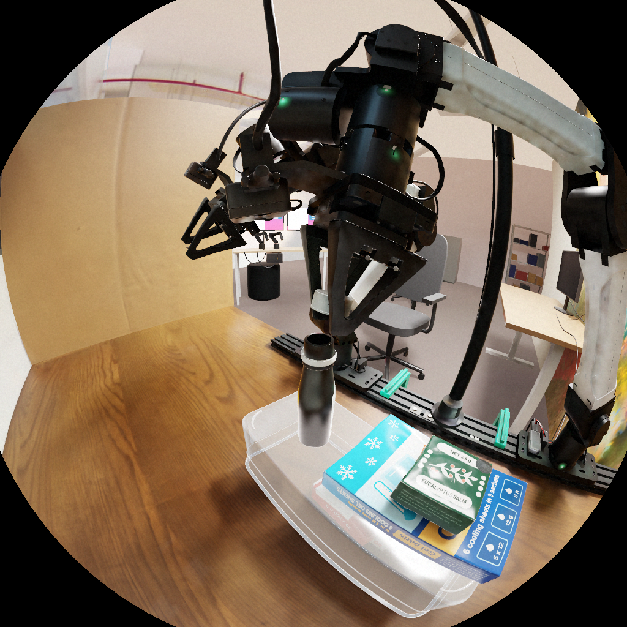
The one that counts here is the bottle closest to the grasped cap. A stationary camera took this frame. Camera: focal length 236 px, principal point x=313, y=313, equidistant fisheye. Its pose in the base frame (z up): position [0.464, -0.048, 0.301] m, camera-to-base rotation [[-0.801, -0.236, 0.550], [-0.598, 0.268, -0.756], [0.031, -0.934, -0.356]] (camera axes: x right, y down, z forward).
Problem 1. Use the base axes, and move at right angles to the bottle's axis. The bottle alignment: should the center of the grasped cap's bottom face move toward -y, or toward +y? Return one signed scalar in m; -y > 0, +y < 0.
-0.003
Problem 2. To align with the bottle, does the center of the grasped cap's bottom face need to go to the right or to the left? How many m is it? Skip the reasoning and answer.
0.007 m left
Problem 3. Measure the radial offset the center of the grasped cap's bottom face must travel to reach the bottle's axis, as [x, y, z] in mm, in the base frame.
[6.6, 3.1, 0.0]
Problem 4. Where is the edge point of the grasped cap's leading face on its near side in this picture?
x=330, y=315
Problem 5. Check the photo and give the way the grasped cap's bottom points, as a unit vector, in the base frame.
[0.09, 0.23, -0.97]
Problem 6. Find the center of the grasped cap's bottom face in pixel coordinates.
x=329, y=311
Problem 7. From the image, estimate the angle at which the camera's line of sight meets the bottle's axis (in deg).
63
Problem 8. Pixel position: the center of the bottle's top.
x=319, y=338
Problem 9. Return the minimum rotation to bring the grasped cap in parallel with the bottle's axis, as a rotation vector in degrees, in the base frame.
[-14, 5, 0]
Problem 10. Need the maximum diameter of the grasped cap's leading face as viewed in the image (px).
39
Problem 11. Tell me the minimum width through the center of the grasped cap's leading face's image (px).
8
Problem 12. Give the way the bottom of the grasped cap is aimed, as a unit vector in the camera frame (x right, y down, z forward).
[-0.24, 0.94, 0.22]
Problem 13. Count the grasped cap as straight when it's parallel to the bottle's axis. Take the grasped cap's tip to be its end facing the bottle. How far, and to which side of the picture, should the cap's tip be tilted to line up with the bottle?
12° to the right
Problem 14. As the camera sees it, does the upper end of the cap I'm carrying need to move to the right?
No
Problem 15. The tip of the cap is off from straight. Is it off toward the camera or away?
toward
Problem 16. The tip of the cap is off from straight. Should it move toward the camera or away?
away
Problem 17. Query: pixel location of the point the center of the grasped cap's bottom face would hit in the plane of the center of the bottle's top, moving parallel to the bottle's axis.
x=328, y=339
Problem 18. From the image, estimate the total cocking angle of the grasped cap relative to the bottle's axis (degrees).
15
